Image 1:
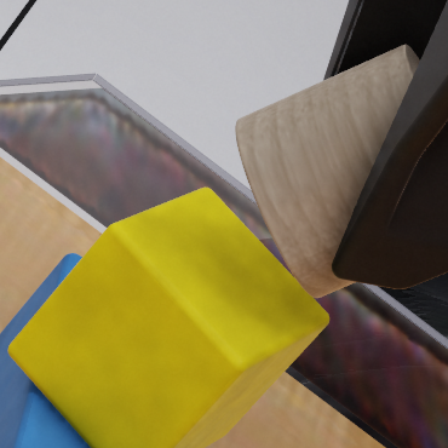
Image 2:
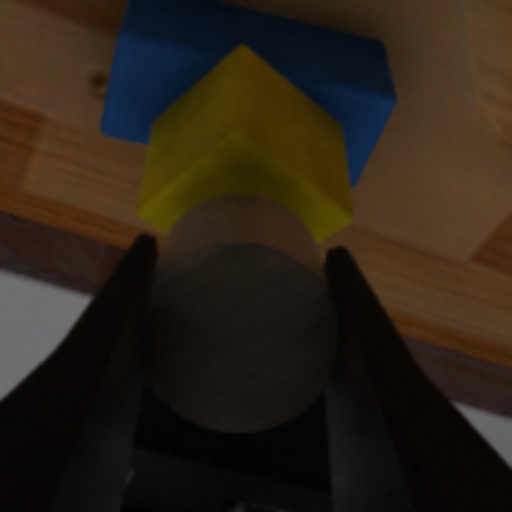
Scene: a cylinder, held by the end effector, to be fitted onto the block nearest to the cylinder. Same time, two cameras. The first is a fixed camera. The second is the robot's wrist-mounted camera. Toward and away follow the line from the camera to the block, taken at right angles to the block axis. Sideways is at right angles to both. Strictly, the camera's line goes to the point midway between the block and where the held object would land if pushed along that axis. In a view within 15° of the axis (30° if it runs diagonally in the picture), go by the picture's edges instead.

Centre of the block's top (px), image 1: (226, 270)
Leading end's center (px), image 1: (277, 208)
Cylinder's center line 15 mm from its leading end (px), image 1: (364, 170)
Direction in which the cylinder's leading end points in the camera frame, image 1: [-0.89, 0.41, 0.22]
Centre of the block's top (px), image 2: (244, 219)
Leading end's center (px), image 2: (239, 272)
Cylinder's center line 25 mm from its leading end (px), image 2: (238, 329)
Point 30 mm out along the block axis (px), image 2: (241, 344)
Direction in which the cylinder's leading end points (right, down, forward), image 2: [0.02, -0.18, 0.98]
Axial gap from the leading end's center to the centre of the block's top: 0.0140 m
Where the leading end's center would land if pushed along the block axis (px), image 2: (241, 219)
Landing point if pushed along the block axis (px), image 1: (225, 267)
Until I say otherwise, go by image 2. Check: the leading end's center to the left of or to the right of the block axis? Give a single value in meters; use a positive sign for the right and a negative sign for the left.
-0.0007
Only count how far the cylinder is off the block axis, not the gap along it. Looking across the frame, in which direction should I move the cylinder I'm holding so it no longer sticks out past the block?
To the right.
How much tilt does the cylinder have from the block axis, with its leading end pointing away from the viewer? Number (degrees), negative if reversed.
29
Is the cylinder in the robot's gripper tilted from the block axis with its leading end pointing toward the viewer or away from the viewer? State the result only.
Away
